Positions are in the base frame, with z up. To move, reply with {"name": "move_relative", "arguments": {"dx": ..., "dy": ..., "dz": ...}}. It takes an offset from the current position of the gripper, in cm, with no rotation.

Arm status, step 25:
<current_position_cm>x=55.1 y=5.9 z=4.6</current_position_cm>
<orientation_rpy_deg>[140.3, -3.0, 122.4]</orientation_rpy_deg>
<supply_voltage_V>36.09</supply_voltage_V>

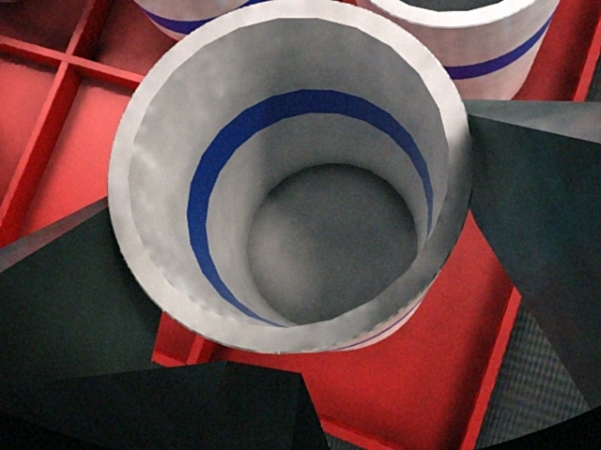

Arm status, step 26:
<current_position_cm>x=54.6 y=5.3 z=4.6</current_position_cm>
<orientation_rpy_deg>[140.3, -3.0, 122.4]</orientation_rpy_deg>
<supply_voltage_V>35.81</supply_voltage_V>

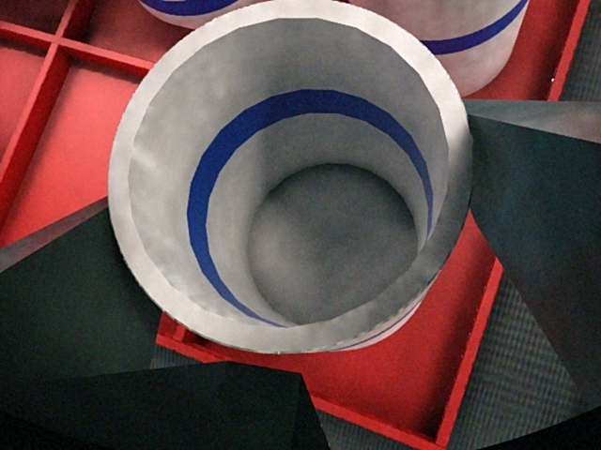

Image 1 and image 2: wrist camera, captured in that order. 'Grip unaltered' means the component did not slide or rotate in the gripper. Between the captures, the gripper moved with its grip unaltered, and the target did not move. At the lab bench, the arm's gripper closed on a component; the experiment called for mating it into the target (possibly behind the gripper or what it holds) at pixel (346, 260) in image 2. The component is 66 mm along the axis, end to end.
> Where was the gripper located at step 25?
x=55.1 y=5.9 z=4.6

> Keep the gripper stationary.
{"name": "move_relative", "arguments": {"dx": 0.0, "dy": 0.0, "dz": 0.0}}

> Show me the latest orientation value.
[140.3, -3.0, 122.4]
